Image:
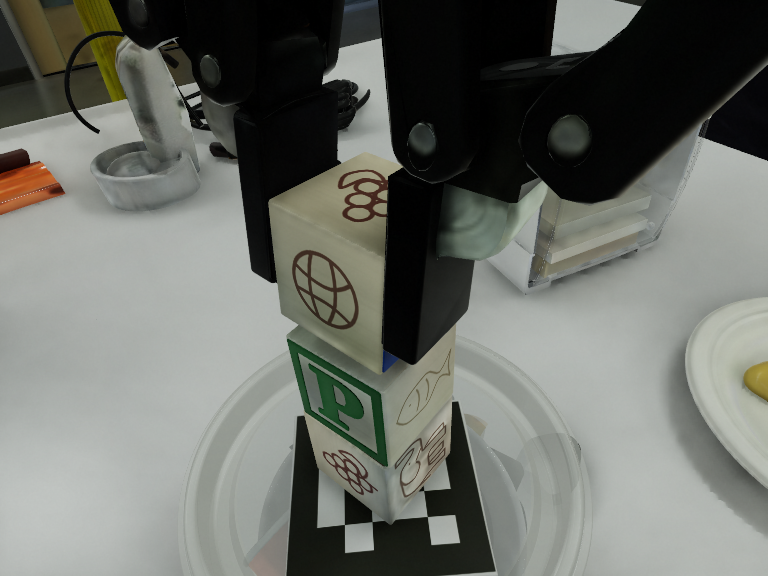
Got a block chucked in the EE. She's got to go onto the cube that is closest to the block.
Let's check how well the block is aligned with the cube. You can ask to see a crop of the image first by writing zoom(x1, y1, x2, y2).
zoom(180, 110, 510, 440)
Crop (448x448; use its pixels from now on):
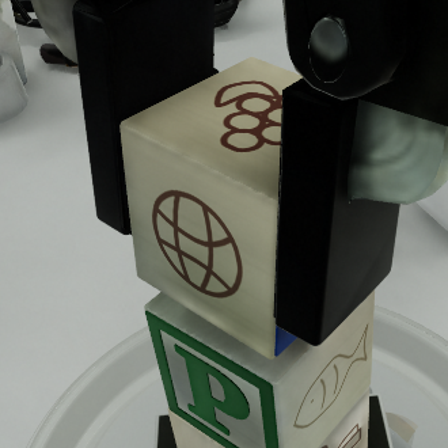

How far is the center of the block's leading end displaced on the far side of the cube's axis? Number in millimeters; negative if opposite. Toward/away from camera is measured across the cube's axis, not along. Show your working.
Lower end at (258, 270), cube at (260, 290)
Gap along the axis ≈ 5.0 mm
Pushed straight on, it lands at (261, 291)
Its miss has a component of 0.5 px towards the camera
Scale that way ≈ 3.99 px/mm
Offset = 0.5 / 3.99 = 0.1 mm
Final answer: -0.1

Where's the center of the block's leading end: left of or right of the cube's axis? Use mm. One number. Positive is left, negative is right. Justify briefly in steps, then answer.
Lower end at (258, 270), cube at (260, 290)
Gap along the axis ≈ 5.0 mm
Pushed straight on, it lands at (261, 291)
Its miss has a component of 0.6 px right
Scale that way ≈ 5.74 px/mm
Offset = 0.6 / 5.74 = 0.1 mm
Final answer: -0.1

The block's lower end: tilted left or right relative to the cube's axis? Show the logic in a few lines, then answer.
Lower end at (258, 270)
20 mm back along its center line: (261, 171)
If it were straight, that would be at (249, 173)
The difference has a component of 12.3 px right
At about 6.59 px/mm, that's 12.3 / 6.59 = 1.9 mm
Its top leans asin(1.9 / 20) = 5° that way, so its lower end points left
Final answer: Left

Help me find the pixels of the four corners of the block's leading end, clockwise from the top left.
(134, 276), (248, 198), (378, 263), (273, 364)

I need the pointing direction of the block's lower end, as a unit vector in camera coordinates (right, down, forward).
[-0.04, 0.77, 0.63]

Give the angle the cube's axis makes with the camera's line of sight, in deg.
46°
